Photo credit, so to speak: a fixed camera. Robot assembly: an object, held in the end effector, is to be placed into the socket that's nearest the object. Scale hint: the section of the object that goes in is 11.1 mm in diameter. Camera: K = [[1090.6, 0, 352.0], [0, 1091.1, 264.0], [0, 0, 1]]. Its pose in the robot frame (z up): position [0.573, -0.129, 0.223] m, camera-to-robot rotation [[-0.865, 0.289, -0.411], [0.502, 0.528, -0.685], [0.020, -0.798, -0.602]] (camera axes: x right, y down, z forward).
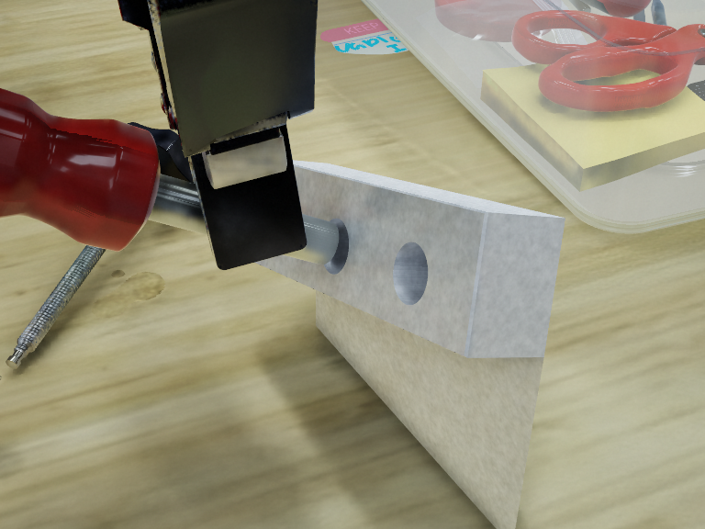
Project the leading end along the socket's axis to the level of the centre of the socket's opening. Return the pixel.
(336, 244)
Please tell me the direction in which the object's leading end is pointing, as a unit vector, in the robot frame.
[-0.87, 0.23, -0.44]
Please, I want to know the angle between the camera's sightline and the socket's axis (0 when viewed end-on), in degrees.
61°
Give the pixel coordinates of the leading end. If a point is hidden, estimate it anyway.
(328, 244)
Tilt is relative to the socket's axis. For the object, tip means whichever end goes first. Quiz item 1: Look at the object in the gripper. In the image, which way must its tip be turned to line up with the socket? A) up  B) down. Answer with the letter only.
A
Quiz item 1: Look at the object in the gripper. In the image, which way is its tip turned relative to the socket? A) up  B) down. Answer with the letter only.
B
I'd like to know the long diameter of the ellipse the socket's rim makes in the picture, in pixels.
56 px
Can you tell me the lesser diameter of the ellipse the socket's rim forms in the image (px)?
28 px
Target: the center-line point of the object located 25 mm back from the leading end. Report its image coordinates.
(239, 219)
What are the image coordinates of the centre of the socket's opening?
(334, 246)
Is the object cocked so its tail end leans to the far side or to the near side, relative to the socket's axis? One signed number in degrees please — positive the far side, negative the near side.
+3
